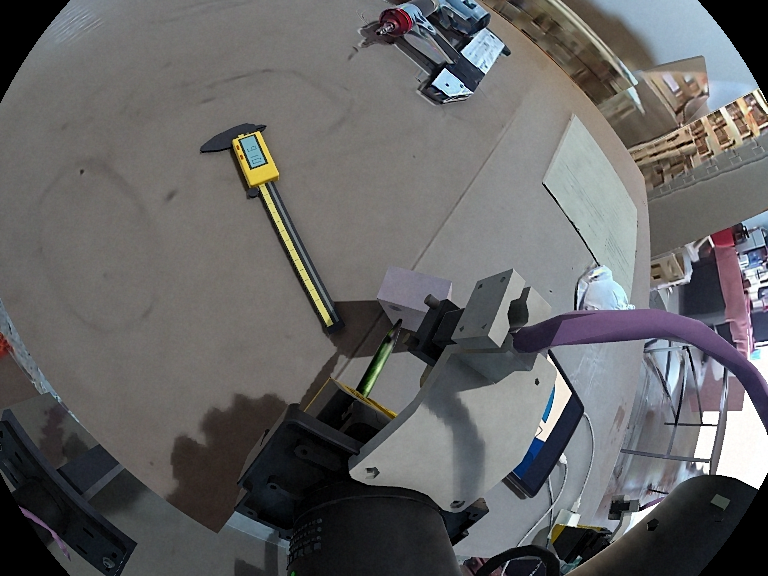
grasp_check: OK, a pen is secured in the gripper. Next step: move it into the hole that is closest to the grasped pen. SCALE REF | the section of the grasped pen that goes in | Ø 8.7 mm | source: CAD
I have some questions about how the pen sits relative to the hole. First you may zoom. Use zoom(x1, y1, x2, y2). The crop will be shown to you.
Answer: zoom(360, 290, 460, 390)
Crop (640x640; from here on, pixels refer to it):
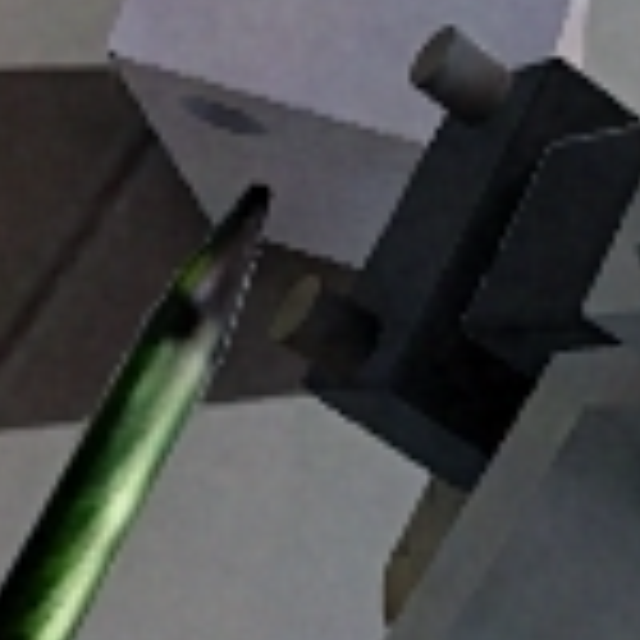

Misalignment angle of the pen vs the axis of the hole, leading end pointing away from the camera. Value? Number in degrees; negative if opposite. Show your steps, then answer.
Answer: If it were straight, the pen would be seen about 77° from end-on
It's seen about 68° from end-on
Its tail end leans 77 - 68 = 9° towards the camera, so its leading end points away from the camera
Answer: 9

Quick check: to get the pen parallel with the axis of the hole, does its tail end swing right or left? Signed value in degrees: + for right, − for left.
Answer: 7
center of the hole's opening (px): (222, 116)
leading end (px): (265, 182)
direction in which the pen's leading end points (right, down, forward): [0.45, -0.78, 0.44]
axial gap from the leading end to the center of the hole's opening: 6.4 mm
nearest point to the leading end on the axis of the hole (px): (203, 166)
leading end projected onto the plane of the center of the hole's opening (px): (283, 131)
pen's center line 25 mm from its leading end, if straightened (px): (190, 386)
